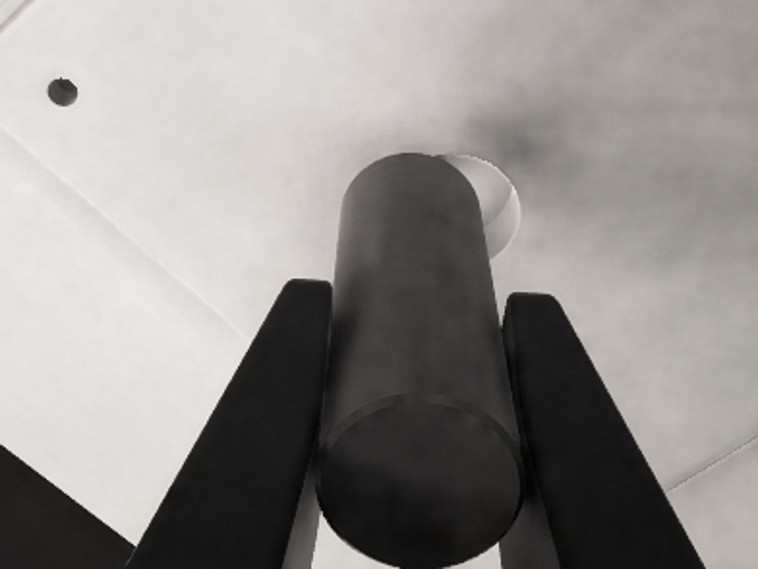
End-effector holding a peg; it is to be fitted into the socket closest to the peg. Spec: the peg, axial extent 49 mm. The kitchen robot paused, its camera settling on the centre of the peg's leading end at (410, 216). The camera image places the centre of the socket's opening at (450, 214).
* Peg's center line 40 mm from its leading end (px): (417, 418)
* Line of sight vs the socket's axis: 32°
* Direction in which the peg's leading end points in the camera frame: [0.05, -0.33, 0.94]
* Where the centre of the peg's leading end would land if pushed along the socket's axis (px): (407, 160)
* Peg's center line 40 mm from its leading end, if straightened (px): (421, 465)
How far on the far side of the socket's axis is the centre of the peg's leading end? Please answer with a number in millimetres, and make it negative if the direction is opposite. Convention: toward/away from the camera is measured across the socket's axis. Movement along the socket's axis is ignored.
-8
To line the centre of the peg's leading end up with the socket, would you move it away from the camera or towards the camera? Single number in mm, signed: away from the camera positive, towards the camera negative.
8
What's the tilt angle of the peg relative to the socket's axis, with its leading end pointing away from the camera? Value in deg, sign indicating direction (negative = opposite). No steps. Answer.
7
